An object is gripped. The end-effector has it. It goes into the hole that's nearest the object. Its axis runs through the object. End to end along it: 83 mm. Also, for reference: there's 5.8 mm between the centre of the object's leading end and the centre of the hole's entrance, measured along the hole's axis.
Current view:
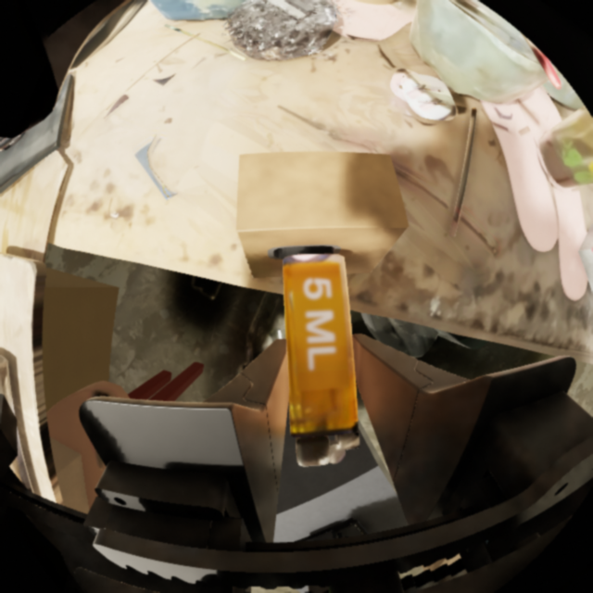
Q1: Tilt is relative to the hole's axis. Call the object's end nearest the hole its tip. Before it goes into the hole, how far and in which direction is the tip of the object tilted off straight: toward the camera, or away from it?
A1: 2° away from the camera
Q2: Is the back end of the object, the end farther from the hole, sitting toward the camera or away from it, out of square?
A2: Toward the camera
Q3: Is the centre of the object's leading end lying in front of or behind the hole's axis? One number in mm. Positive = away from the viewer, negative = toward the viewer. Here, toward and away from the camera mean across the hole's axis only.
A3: -6
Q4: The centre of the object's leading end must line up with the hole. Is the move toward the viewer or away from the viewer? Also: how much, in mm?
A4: 6 mm away
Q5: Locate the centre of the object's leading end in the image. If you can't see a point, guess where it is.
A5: (313, 258)
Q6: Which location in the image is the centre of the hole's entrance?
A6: (304, 252)
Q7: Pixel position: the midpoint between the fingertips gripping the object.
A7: (315, 349)
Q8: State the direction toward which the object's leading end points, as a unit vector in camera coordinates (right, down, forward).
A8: [-0.05, -0.96, 0.27]
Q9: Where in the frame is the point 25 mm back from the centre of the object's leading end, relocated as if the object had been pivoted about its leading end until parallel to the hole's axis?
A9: (318, 317)
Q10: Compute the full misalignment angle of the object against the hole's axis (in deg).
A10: 2
